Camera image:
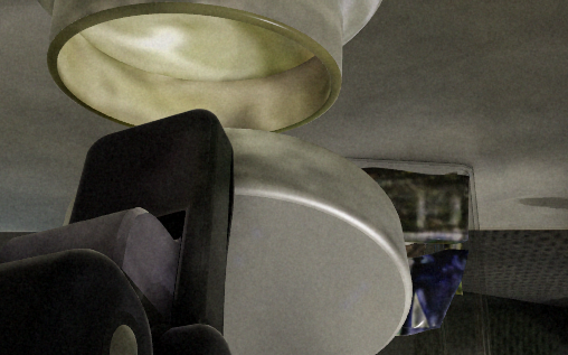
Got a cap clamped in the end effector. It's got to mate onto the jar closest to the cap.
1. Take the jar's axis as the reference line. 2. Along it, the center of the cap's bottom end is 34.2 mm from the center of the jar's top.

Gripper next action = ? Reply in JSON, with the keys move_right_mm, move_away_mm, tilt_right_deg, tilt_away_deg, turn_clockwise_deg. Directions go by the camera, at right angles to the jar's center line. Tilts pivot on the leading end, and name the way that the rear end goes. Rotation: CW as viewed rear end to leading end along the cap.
{"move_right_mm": -9.6, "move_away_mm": 0.6, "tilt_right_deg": 0, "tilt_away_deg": 28, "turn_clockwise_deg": 0}
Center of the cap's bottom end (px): (231, 255)
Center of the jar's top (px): (194, 88)
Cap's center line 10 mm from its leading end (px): (229, 298)
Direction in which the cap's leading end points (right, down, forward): [0.04, -0.75, 0.66]
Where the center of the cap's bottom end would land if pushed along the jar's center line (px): (241, 91)
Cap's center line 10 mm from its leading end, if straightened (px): (228, 307)
